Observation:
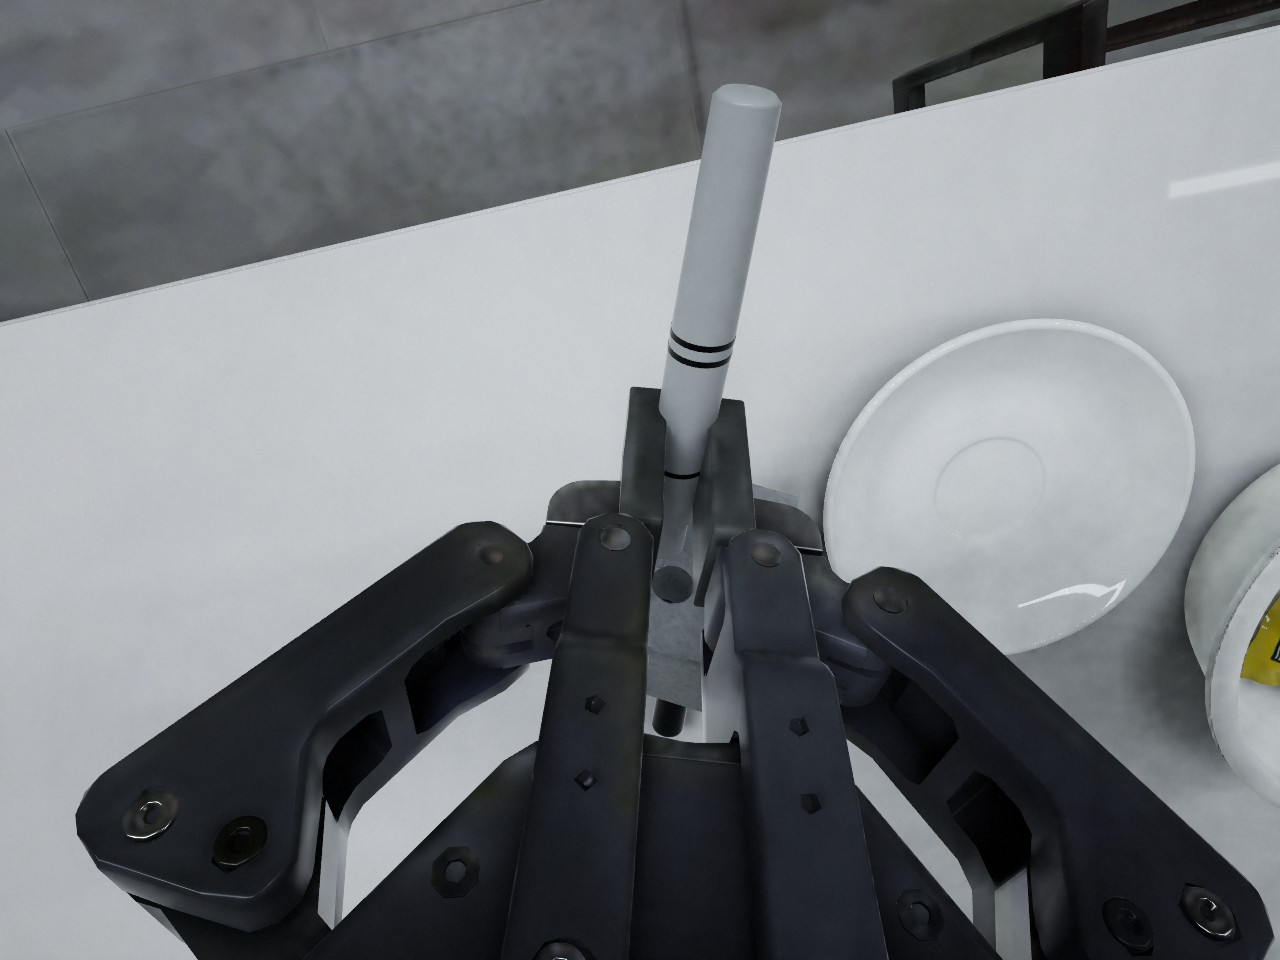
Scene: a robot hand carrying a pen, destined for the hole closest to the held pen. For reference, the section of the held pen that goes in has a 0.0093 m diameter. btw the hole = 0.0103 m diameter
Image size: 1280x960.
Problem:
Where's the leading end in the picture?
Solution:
(658, 566)
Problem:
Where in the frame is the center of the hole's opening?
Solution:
(672, 584)
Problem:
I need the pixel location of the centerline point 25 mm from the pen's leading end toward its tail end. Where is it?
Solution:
(672, 487)
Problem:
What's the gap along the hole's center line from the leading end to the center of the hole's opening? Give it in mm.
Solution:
6.2 mm
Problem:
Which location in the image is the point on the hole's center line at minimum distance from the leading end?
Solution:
(676, 571)
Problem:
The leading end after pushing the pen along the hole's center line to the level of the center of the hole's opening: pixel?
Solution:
(654, 579)
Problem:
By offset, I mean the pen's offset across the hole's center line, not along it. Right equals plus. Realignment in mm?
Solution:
4.4 mm
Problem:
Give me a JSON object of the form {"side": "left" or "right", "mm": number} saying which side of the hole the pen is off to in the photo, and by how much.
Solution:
{"side": "left", "mm": 4.4}
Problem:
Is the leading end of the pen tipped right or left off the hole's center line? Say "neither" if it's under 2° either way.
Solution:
Right
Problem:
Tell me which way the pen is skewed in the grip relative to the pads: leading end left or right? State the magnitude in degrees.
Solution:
1° right
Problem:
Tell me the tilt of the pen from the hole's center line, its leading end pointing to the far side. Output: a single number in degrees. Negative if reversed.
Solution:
-10
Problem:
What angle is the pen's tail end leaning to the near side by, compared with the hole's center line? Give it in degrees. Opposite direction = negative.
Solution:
-10
